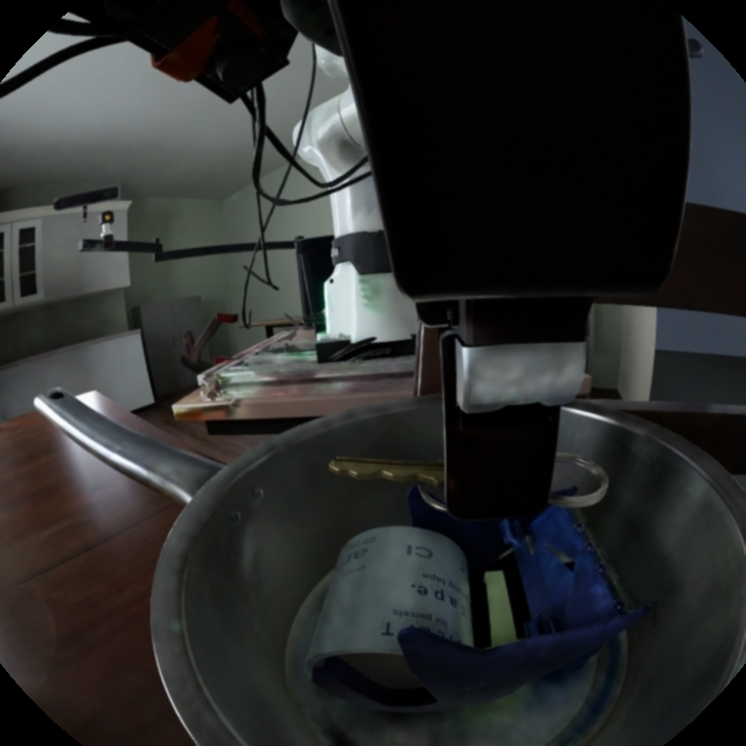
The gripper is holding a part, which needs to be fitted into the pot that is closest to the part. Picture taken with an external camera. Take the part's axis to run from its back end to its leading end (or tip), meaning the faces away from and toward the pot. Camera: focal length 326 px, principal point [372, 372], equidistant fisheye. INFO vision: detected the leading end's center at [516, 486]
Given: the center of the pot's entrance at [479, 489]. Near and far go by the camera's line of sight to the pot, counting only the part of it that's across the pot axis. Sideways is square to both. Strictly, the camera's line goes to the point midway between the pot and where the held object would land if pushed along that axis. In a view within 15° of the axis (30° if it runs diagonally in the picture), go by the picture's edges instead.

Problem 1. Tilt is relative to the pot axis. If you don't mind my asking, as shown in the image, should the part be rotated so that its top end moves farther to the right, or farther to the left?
Its top end should move 3° farther to the left.

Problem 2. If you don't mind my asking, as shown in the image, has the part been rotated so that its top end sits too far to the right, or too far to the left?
Its top end sits 3° too far to the right.

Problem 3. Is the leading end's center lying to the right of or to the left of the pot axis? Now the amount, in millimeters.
right, 9.3 mm

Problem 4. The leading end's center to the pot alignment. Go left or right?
left
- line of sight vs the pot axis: 55°
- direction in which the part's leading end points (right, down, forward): [0.04, 0.97, 0.24]
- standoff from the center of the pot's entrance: 1.2 mm
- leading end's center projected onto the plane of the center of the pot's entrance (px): [516, 490]
